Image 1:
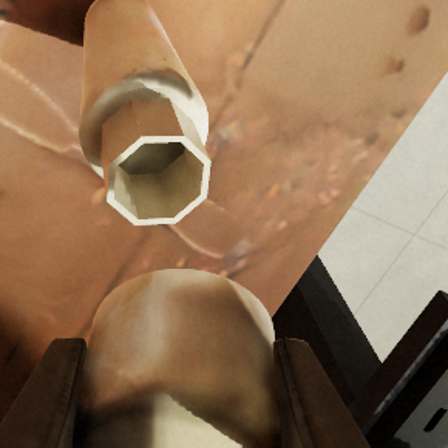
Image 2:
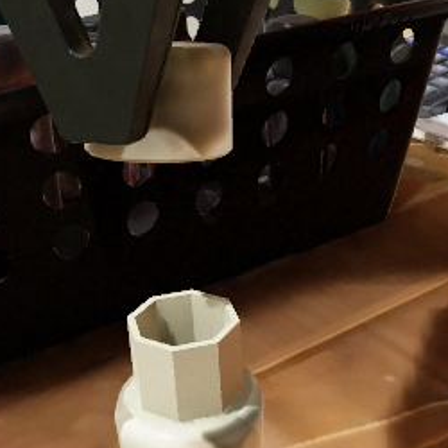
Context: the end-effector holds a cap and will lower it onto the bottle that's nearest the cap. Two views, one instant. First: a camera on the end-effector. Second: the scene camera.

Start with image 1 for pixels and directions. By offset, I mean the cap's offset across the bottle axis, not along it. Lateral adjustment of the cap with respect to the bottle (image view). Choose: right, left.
Right
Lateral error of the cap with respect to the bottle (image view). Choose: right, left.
Left
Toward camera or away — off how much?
3 mm away from the camera.
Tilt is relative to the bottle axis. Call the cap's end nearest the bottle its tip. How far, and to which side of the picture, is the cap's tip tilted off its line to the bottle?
15° to the right
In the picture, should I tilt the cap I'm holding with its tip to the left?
Yes
